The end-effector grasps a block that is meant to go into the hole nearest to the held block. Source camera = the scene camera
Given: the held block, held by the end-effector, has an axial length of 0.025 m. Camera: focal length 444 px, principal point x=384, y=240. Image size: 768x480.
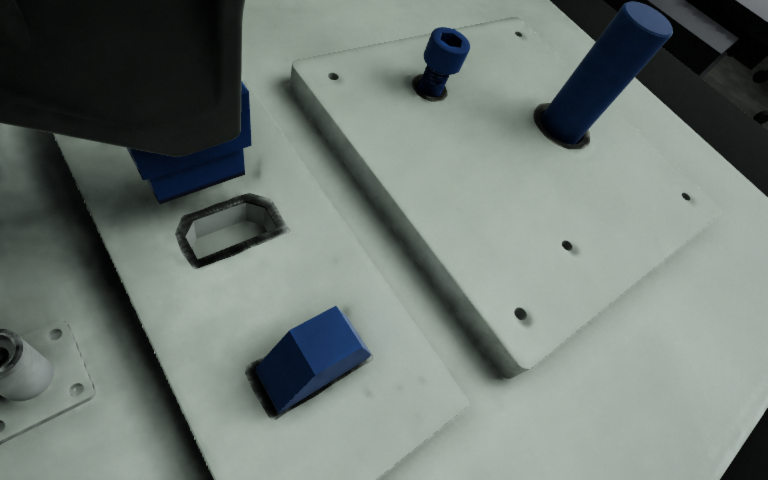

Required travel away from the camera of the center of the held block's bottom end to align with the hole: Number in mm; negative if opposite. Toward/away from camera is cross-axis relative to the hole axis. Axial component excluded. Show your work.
Lower end at x=195, y=172, hole at x=229, y=225
Gap along the axis ≈ 10.6 mm
Pushed straight in, it lands at x=199, y=201
Its miss has a component of 25.7 px away from the camera
Scale that way ≈ 3.59 px/mm
Offset = 25.7 / 3.59 = 7.2 mm
Answer: -7.2
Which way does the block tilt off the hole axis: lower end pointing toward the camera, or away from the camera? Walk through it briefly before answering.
If it were straight, the block would be seen about 39° from end-on
It's seen about 37° from end-on
Its back end leans 39 - 37 = 2° toward the camera, so its lower end points away from the camera
Answer: away
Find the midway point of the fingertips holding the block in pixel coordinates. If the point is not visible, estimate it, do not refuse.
x=190, y=119
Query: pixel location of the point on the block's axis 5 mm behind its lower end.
x=191, y=158
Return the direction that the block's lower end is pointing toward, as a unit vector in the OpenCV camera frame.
[-0.22, 0.48, 0.85]
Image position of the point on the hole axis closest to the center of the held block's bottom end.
x=228, y=198
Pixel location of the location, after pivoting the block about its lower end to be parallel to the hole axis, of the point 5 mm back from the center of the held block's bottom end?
x=193, y=157
